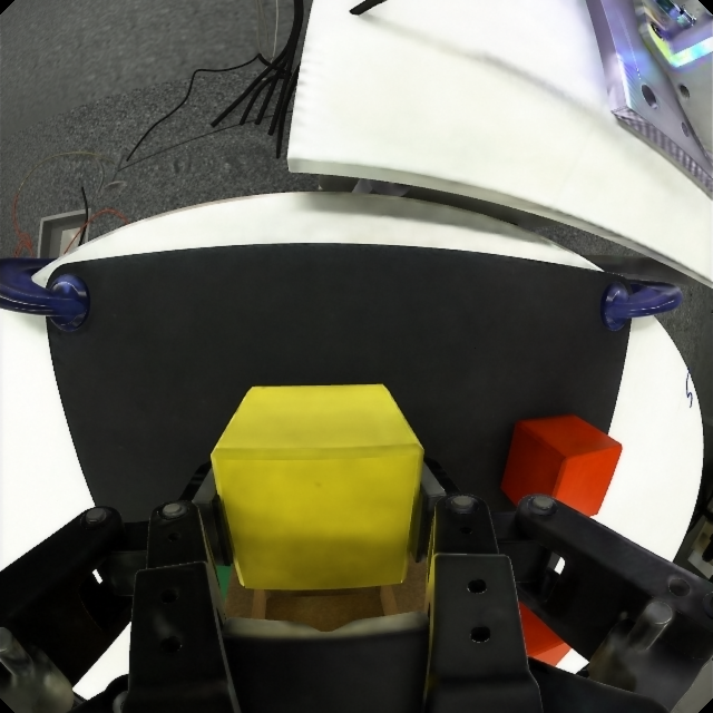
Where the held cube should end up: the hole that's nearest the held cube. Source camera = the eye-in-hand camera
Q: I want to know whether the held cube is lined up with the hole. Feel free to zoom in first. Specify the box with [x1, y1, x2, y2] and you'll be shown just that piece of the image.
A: [150, 340, 520, 710]
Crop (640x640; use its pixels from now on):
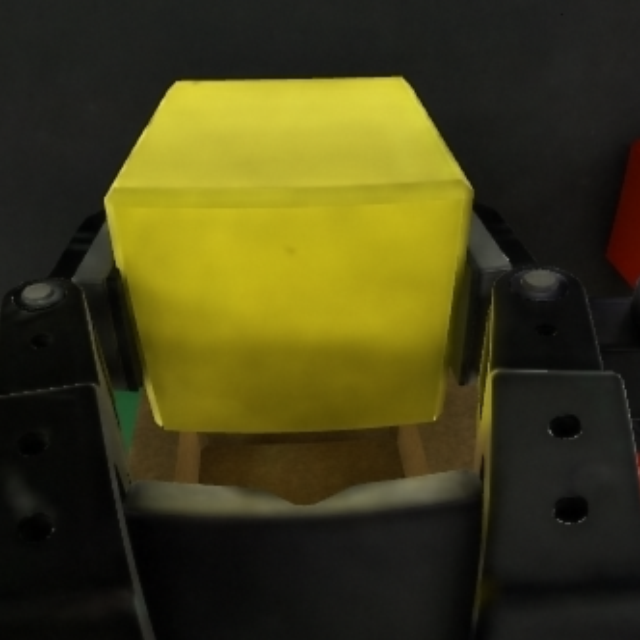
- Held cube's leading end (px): (295, 344)
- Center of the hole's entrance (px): (301, 467)
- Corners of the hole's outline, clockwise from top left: (186, 381), (403, 374), (453, 558), (165, 572)
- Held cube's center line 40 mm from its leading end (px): (286, 173)
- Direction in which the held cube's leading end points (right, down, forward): [-0.01, 0.97, 0.22]
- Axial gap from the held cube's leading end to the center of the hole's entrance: 25 mm
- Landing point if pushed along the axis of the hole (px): (299, 418)
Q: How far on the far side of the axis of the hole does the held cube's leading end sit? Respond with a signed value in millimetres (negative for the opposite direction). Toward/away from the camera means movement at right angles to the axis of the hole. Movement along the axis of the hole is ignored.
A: 14
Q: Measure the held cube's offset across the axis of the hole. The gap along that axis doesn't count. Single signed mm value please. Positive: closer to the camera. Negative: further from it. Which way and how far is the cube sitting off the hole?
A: -14
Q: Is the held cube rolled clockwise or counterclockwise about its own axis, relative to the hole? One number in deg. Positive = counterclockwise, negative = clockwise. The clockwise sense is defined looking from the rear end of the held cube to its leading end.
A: -1
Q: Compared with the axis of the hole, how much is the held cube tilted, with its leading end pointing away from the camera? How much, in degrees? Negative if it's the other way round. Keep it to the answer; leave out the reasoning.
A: -1
